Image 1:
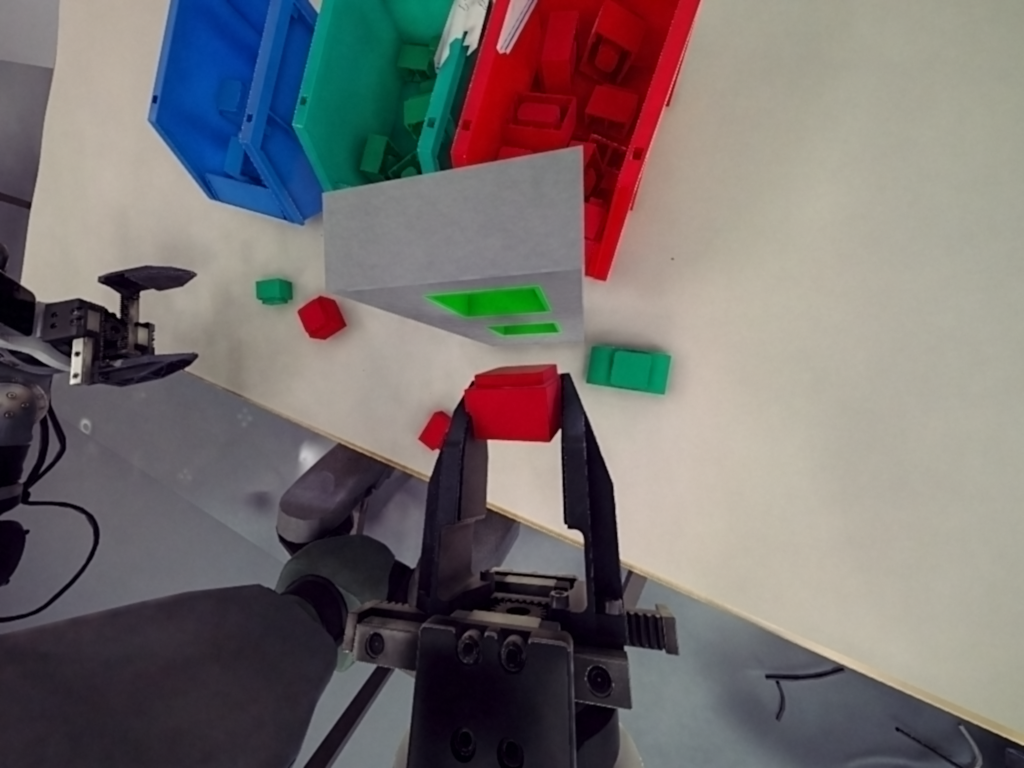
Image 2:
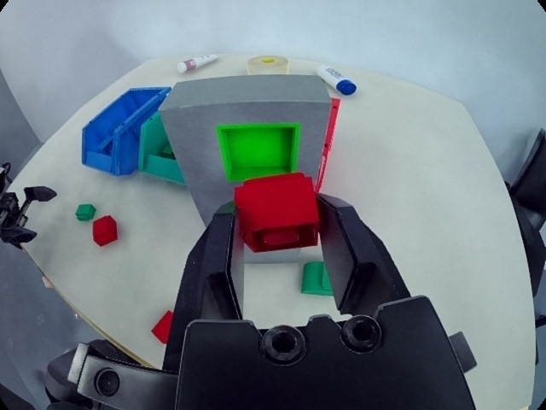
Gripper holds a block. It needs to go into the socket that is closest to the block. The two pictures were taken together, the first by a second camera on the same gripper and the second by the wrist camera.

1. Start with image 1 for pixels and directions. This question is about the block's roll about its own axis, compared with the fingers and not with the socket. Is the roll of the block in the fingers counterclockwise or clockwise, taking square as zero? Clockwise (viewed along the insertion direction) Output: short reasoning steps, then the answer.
Across its leading end, its midline runs from (486, 370) to (550, 367)
Square in the fingers, that would run from (484, 371) to (551, 366)
So it's rolled about 9° counterclockwise
So: counterclockwise

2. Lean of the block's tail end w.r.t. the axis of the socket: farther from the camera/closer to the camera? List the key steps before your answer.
If it were straight, the block would be seen about 88° from end-on
It's seen about 96° from end-on
Its tail end leans 96 - 88 = 8° farther from the camera, so its leading end points closer to the camera
So: farther

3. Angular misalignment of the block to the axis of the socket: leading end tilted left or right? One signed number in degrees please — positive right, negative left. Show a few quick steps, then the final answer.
Leading end at (517, 369)
20 mm back along its center line: (521, 419)
If it were straight, that would be at (518, 421)
The difference has a component of 4.0 px right
At about 2.56 px/mm, that's 4.0 / 2.56 = 1.6 mm
Its tail end leans asin(1.6 / 20) = 5° that way, so its leading end points left
So: -5

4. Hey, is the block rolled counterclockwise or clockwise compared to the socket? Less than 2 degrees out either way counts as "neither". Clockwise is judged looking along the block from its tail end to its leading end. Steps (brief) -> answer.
Across its leading end, its midline runs from (486, 370) to (550, 367)
Matched to the socket, that would run from (484, 371) to (551, 366)
So it's rolled about 10° counterclockwise
So: counterclockwise

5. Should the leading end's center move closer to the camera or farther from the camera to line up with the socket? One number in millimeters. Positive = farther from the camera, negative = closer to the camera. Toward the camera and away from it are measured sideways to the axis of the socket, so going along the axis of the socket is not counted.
2.8

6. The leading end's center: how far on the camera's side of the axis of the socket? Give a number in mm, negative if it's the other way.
2.8

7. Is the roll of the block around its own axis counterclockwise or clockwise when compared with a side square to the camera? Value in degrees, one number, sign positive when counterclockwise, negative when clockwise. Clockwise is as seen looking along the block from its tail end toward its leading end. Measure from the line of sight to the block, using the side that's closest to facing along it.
22
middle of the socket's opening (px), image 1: (495, 304)
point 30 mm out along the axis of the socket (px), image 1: (496, 381)
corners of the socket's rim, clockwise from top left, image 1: (430, 296), (533, 288), (546, 311), (468, 316)
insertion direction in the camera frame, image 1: [-0.02, -1.00, -0.02]
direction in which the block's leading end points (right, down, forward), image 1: [-0.10, -0.98, -0.16]
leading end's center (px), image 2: (277, 191)
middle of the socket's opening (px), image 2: (259, 155)
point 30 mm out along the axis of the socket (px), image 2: (258, 200)
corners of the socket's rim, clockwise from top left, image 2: (220, 129), (295, 127), (291, 177), (230, 179)
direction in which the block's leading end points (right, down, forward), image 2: [-0.06, -0.89, 0.46]
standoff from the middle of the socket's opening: 25.3 mm
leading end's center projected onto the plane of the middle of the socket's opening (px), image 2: (275, 154)
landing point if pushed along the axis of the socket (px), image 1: (515, 302)

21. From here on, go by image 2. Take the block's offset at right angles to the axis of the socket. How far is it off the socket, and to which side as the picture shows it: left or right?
8.5 mm to the right

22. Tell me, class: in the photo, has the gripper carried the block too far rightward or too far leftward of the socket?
It has carried it too far rightward.
